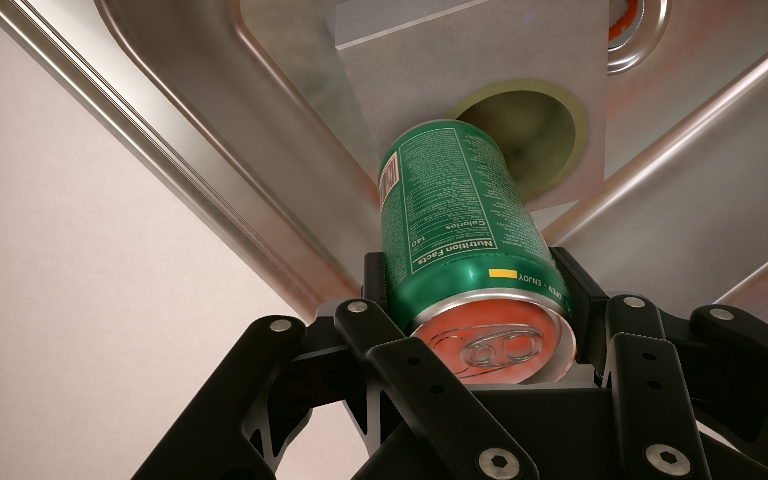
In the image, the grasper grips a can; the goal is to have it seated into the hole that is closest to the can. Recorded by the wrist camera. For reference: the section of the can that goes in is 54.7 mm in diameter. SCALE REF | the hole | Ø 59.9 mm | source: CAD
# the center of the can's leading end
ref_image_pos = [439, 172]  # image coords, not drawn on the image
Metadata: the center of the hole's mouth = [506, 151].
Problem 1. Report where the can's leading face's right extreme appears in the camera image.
[497, 154]
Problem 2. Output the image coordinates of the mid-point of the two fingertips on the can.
[460, 269]
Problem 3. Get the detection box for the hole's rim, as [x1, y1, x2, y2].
[438, 90, 575, 201]
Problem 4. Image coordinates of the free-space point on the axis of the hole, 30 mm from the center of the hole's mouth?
[522, 197]
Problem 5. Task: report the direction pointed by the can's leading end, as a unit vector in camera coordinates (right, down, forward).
[-0.04, -0.62, 0.79]
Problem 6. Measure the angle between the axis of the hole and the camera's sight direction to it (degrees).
41 deg
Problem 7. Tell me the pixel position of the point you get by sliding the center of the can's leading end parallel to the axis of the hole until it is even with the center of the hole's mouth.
[437, 162]
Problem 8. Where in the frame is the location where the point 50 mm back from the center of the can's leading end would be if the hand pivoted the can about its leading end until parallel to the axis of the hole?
[457, 259]
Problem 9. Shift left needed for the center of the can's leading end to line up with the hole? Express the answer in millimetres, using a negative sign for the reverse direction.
-30
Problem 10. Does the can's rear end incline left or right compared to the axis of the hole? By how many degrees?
Right, 2 deg
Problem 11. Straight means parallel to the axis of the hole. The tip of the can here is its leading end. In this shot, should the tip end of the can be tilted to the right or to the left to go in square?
It should be tilted to the right.
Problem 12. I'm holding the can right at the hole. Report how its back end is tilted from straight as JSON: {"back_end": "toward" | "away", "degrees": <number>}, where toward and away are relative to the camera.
{"back_end": "toward", "degrees": 9}
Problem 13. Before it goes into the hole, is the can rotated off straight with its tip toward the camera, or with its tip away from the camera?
It's rotated with its tip away from the camera.
